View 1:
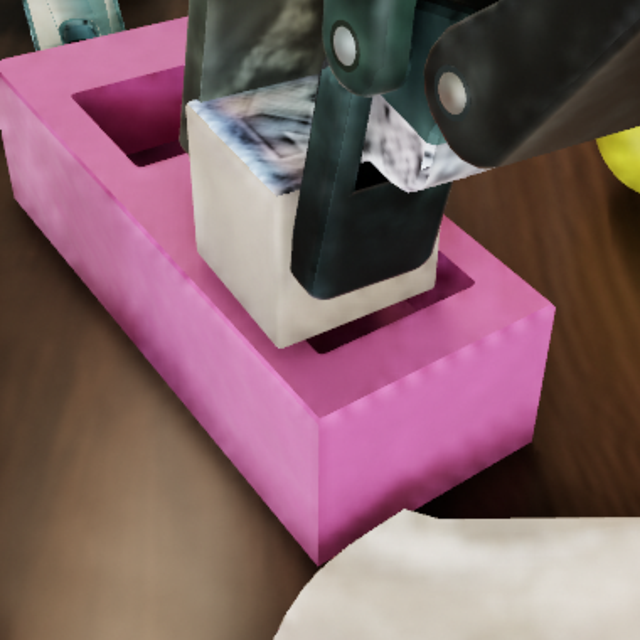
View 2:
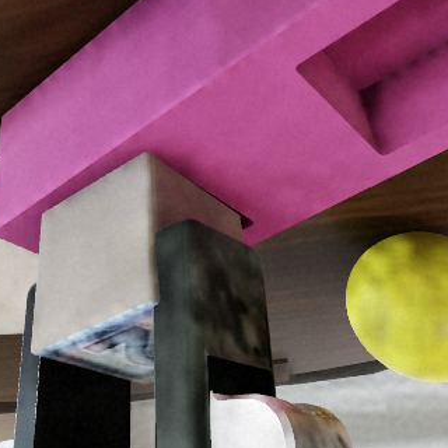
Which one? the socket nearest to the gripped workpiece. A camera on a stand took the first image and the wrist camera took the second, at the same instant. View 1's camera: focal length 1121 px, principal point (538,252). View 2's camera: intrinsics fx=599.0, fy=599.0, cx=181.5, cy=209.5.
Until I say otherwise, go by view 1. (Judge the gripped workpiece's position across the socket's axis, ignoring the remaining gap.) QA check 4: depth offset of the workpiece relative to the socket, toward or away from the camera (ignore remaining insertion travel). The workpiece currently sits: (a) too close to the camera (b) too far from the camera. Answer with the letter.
a
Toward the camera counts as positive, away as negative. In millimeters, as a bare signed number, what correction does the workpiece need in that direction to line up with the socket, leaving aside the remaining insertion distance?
-1.6
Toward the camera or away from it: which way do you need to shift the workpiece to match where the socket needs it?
Away
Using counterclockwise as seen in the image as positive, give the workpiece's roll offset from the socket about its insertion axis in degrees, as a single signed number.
-2
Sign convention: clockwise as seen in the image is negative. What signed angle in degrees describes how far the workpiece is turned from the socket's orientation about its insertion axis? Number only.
-2
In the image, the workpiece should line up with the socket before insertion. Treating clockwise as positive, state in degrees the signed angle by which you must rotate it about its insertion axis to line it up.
-2°
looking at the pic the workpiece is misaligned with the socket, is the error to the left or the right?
to the left
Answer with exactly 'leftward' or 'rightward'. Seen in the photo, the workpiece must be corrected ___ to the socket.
rightward
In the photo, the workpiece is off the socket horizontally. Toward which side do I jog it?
The right side
